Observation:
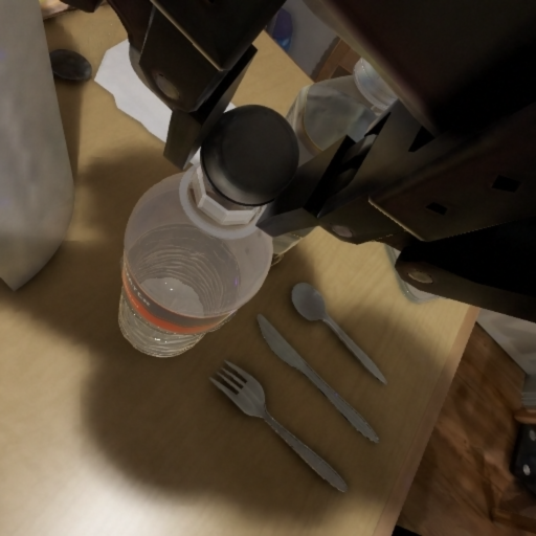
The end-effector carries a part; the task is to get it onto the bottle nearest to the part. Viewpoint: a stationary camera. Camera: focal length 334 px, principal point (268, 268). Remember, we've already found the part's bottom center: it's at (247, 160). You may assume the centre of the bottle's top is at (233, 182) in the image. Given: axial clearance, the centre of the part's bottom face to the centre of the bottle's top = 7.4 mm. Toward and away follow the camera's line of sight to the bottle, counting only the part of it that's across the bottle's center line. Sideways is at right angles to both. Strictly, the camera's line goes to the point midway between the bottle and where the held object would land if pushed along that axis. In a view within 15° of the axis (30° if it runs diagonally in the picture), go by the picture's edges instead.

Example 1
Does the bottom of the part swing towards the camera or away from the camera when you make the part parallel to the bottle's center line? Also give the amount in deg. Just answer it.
Towards, 23°
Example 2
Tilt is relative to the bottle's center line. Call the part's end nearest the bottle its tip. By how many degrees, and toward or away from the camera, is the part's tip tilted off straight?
23 degrees, away from the camera.
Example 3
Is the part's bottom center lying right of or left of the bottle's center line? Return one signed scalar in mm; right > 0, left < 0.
0.6
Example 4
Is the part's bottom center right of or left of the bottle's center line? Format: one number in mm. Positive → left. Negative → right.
-0.6
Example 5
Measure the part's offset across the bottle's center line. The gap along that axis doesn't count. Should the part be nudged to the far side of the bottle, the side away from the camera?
No
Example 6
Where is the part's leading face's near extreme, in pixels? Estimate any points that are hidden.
(223, 200)
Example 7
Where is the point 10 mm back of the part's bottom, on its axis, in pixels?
(257, 151)
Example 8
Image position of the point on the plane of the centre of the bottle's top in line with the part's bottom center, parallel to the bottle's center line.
(240, 173)
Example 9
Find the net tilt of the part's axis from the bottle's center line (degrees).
24°
